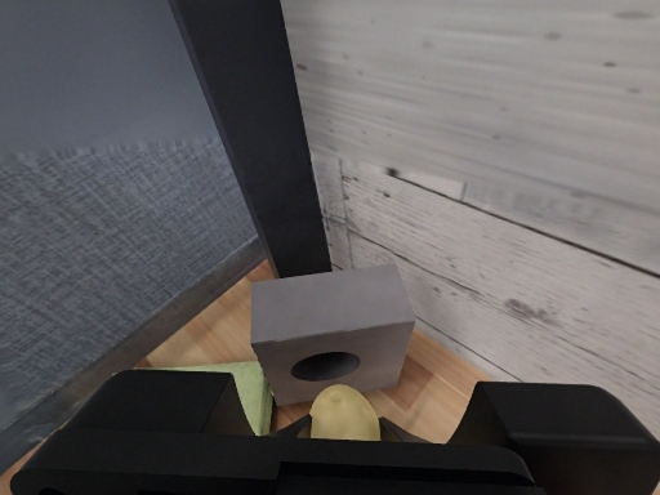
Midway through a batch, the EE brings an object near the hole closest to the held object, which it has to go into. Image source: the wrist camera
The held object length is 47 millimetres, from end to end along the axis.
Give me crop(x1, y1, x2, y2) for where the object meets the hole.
crop(260, 280, 420, 440)
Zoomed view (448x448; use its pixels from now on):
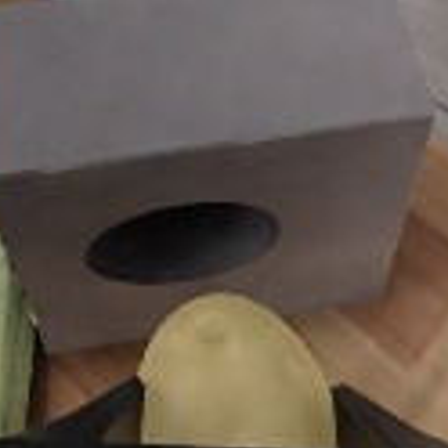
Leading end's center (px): (205, 296)
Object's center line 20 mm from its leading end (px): (233, 429)
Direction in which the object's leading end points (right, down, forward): [-0.21, -0.80, 0.55]
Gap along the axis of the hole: 12 mm
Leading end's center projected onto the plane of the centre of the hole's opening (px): (195, 232)
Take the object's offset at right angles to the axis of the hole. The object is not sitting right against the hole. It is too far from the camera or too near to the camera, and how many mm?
Too near to the camera, by 5 mm.
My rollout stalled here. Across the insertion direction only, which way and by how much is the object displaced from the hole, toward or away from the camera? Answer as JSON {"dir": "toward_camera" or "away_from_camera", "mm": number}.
{"dir": "toward_camera", "mm": 5}
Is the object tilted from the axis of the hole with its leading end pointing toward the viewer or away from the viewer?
Toward
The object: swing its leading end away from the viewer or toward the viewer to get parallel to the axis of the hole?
Away
